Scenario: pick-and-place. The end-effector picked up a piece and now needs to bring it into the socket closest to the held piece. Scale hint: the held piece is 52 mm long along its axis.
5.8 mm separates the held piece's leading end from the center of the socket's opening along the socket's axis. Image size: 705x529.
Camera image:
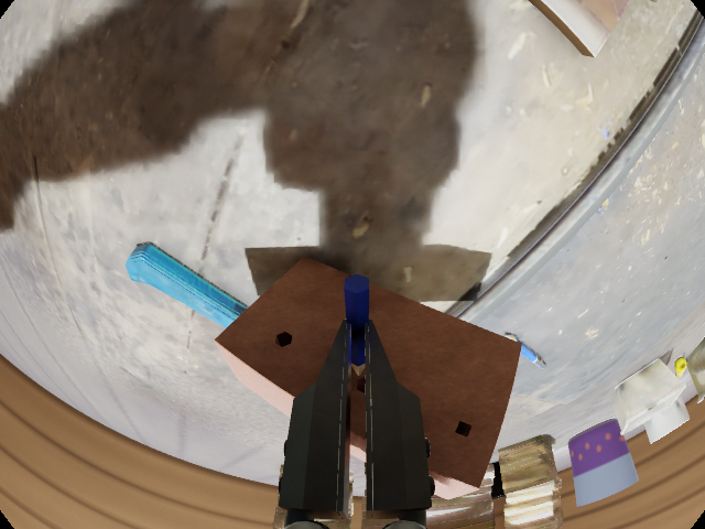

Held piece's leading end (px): (358, 374)
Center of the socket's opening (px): (366, 384)
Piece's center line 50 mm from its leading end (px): (356, 288)
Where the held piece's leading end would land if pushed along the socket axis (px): (358, 380)
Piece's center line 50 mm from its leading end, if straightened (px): (361, 290)

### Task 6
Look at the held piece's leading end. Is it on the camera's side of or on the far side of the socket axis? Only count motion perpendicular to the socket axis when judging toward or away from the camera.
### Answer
Far side

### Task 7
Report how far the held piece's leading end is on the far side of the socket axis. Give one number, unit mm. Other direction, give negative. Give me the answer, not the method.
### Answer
1.7

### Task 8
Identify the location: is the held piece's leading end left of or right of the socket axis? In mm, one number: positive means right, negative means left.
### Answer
-3.3

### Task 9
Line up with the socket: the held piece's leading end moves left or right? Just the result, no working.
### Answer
Right

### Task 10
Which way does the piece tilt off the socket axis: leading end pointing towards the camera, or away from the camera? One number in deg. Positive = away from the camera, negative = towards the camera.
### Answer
-1

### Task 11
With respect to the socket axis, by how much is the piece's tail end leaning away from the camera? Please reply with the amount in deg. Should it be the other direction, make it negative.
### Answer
1
